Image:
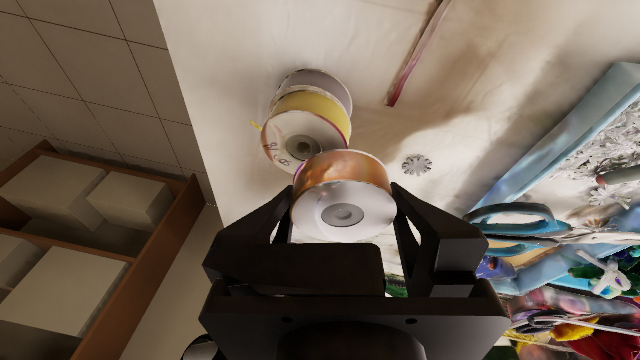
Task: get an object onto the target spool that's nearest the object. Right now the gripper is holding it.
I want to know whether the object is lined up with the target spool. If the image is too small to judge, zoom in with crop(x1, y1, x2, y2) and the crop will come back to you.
crop(240, 10, 540, 310)
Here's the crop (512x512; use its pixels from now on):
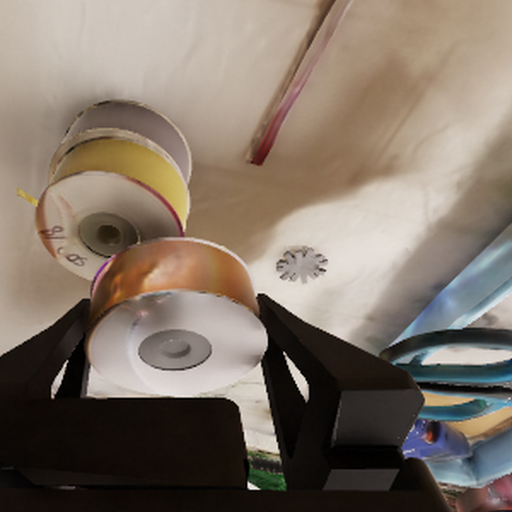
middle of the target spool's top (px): [108, 236]
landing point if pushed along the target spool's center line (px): [178, 255]
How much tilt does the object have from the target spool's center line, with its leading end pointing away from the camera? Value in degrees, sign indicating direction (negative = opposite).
3
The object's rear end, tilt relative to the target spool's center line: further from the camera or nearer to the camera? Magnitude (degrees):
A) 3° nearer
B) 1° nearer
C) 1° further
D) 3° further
A
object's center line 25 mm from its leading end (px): [174, 348]
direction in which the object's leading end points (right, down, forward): [0.01, -0.74, 0.67]
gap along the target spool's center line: 25.6 mm
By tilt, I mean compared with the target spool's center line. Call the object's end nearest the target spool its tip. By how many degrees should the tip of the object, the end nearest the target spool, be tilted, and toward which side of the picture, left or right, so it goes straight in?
9° to the right
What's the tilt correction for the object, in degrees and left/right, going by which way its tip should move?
9° right
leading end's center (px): [171, 298]
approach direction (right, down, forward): [0.17, -0.76, 0.63]
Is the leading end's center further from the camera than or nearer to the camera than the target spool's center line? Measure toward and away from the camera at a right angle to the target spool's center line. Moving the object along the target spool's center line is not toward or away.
further
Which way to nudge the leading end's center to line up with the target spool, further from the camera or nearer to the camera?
nearer
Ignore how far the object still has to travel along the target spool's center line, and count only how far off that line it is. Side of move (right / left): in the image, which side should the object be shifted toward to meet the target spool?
Left
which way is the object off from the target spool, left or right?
right
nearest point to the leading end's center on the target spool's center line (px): [95, 278]
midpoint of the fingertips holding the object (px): [172, 307]
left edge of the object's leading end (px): [90, 289]
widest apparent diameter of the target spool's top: 153 px
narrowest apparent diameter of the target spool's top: 108 px
